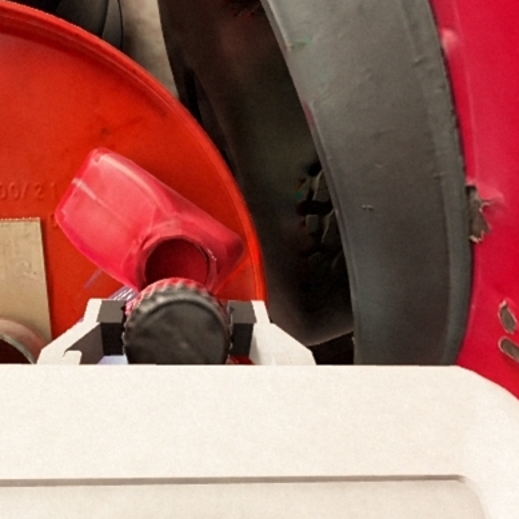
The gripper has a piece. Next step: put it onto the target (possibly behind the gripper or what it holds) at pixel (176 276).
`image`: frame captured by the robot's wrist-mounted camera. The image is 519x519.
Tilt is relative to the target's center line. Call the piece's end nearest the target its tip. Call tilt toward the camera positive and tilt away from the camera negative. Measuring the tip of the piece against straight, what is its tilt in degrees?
-8°

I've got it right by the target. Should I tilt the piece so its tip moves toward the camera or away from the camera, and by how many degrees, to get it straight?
Tip toward the camera, 8°

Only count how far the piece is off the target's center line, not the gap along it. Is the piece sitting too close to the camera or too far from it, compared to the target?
Too far
